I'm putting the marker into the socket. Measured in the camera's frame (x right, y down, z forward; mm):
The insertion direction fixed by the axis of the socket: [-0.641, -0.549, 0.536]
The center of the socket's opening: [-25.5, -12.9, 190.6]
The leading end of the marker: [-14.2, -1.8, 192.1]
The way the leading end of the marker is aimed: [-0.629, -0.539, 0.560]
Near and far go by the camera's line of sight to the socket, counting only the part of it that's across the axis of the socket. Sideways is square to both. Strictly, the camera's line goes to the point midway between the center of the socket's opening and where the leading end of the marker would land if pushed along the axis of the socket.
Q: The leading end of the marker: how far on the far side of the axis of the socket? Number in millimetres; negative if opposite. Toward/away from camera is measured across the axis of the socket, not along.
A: 9.7
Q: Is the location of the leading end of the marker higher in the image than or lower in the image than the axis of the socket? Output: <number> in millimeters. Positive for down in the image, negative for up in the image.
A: 0.6
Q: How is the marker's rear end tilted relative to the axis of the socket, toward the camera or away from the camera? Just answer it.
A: Toward
